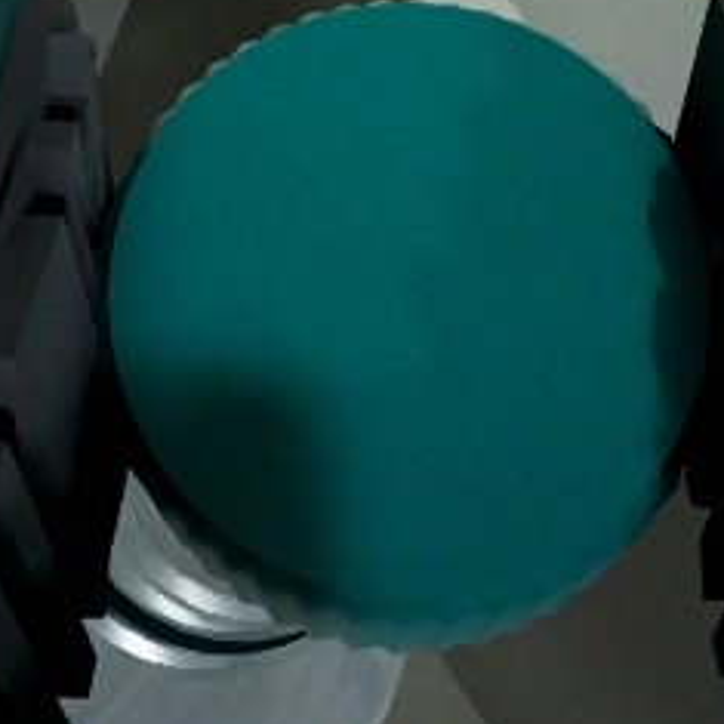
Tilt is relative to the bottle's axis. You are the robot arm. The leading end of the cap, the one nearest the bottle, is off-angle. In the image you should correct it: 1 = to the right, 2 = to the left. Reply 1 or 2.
2
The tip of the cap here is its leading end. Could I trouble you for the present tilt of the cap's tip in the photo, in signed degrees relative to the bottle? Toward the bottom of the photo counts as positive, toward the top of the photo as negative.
+2°
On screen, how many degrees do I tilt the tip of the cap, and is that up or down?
2°, up
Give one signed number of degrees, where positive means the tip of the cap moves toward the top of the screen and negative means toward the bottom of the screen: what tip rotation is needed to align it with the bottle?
2
